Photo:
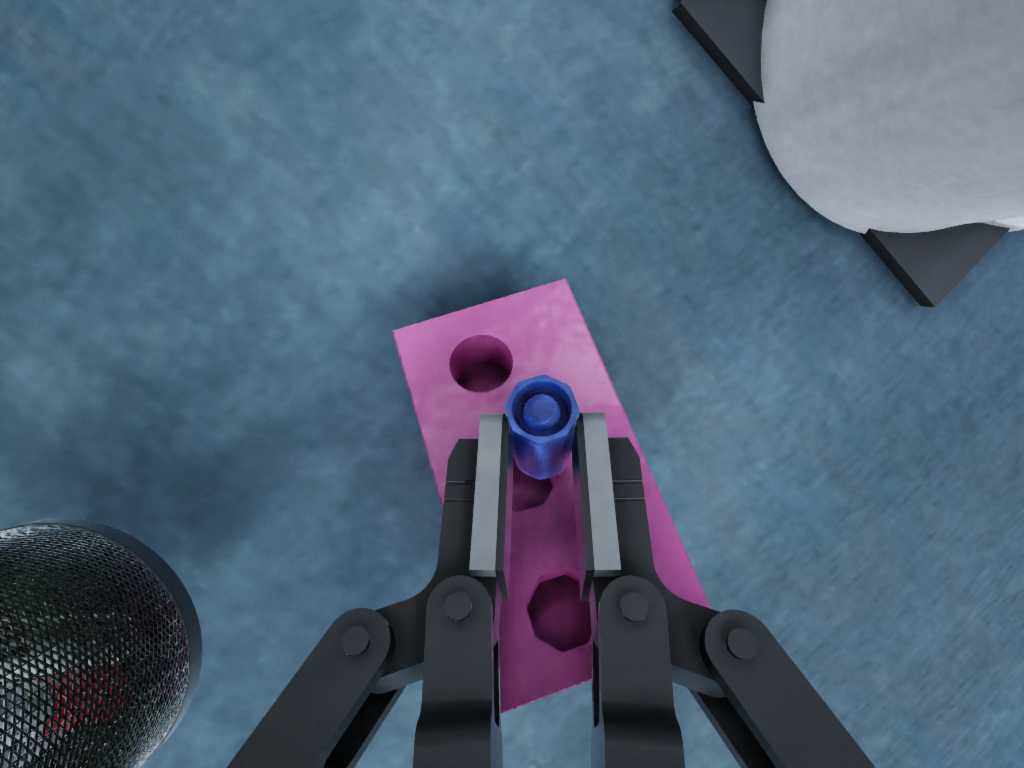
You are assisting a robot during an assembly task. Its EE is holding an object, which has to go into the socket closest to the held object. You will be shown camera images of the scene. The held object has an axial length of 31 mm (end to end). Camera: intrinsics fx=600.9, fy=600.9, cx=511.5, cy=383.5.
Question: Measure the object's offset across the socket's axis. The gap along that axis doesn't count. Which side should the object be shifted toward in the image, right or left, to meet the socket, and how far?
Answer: Left, 6.1 mm

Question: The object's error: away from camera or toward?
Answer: Away from the camera.
